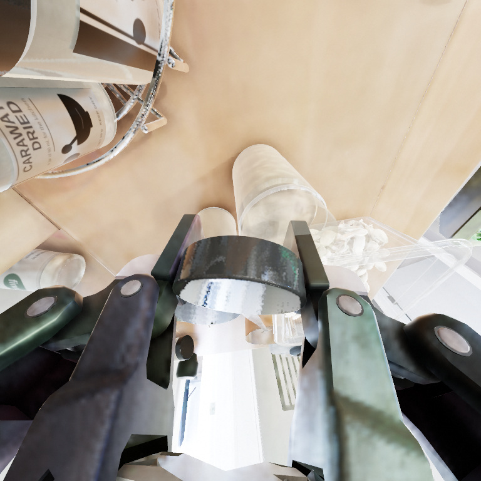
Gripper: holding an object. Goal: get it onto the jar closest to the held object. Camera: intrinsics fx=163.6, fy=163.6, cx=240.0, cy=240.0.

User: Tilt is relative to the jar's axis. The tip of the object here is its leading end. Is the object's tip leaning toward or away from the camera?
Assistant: It's leaning toward the camera.
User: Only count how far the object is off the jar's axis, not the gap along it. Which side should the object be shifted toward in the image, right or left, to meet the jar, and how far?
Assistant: Right, 21.3 mm
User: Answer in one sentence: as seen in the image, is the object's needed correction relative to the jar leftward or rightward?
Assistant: Its needed correction is rightward.
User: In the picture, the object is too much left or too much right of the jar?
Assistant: Too much left
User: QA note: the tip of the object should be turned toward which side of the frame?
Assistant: Left
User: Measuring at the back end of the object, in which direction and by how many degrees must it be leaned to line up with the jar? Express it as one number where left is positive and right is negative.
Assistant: -13°
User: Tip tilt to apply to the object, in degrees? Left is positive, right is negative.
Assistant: +13°
